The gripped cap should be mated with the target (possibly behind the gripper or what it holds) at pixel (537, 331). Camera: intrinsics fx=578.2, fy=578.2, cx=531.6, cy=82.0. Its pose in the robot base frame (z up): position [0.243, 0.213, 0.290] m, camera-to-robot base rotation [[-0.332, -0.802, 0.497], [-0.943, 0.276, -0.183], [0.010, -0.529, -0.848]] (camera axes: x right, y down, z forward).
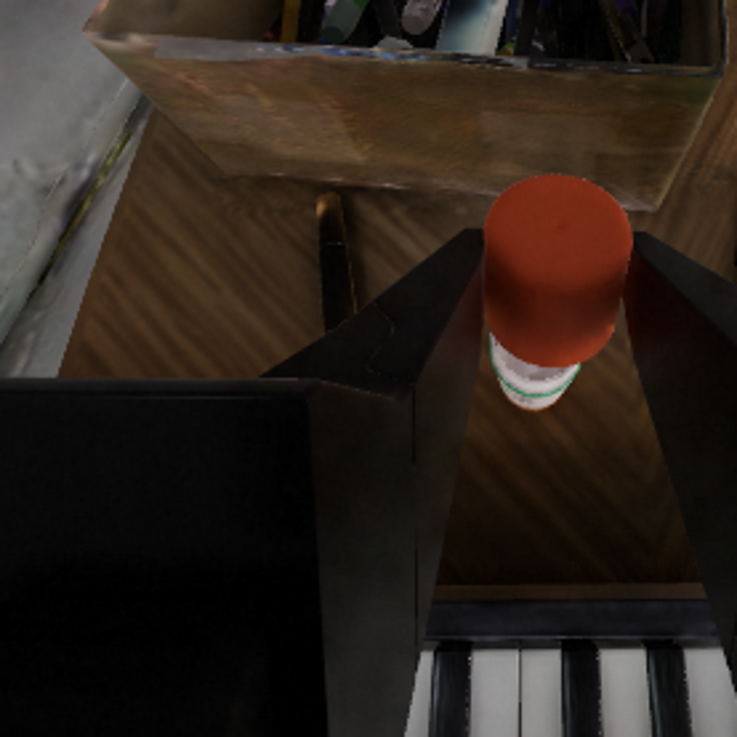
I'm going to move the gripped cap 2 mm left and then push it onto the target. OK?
Not yet. Tilt the gripped cap's upper end 20.8° down in the image, pivoting on its lower end. Then make that move, and push it straight on.

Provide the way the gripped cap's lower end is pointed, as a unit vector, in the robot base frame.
[-0.33, 0.15, -0.93]

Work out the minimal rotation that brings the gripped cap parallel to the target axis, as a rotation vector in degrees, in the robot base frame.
[-9, -19, 0]

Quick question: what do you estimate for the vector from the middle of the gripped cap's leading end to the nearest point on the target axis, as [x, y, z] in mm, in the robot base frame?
[0.6, 1.8, 0.0]

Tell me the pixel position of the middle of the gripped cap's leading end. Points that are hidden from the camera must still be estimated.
(550, 302)

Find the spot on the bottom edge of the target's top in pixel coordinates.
(538, 384)

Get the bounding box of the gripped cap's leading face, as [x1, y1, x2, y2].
[483, 247, 617, 368]

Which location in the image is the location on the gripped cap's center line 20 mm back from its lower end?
(557, 236)

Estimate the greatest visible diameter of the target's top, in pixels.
102 px

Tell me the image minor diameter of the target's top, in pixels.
94 px

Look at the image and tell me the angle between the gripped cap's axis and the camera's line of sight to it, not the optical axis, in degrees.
32.2°

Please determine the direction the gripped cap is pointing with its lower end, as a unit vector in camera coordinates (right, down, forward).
[-0.04, 0.80, 0.60]

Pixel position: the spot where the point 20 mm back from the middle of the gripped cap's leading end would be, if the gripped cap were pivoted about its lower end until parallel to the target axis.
(555, 277)

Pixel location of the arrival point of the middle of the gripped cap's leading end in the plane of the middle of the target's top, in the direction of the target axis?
(545, 330)
